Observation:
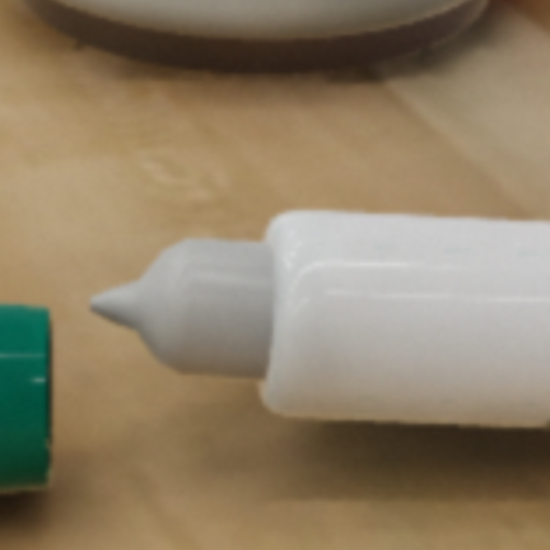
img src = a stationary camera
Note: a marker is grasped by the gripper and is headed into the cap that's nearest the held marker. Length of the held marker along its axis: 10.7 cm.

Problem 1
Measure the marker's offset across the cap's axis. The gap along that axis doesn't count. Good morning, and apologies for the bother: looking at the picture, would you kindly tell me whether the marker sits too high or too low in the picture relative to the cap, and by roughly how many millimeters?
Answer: Too high, by 7.8 mm

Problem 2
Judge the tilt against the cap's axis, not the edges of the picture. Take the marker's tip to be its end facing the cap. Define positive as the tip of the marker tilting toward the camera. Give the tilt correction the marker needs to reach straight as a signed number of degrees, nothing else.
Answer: -2.5

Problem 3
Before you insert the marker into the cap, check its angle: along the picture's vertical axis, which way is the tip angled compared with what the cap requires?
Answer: Up

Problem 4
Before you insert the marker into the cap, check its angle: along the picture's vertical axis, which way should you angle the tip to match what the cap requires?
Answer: Down
